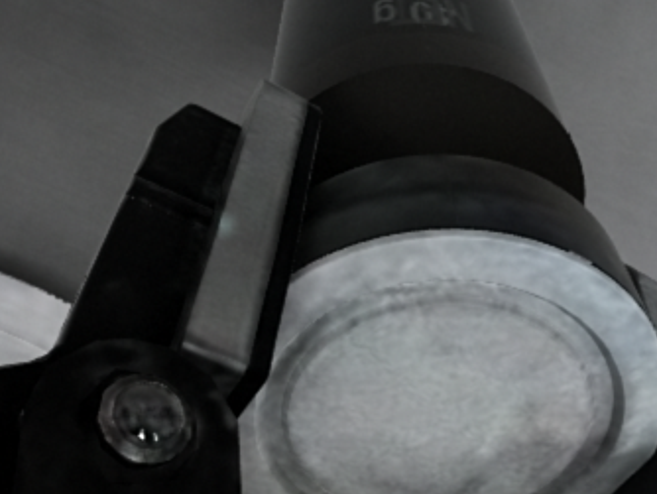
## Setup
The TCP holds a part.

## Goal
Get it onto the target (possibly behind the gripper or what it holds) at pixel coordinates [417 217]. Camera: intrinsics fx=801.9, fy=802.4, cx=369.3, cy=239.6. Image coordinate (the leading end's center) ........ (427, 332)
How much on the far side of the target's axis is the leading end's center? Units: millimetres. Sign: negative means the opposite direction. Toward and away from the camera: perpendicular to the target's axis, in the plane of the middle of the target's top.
+0.1

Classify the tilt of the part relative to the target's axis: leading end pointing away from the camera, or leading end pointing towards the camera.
away
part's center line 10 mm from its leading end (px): (435, 403)
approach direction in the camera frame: [-0.02, -0.61, 0.79]
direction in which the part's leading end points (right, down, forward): [-0.01, -0.55, 0.84]
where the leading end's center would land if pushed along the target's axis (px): (415, 218)
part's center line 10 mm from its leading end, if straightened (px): (435, 409)
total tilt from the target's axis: 4 degrees
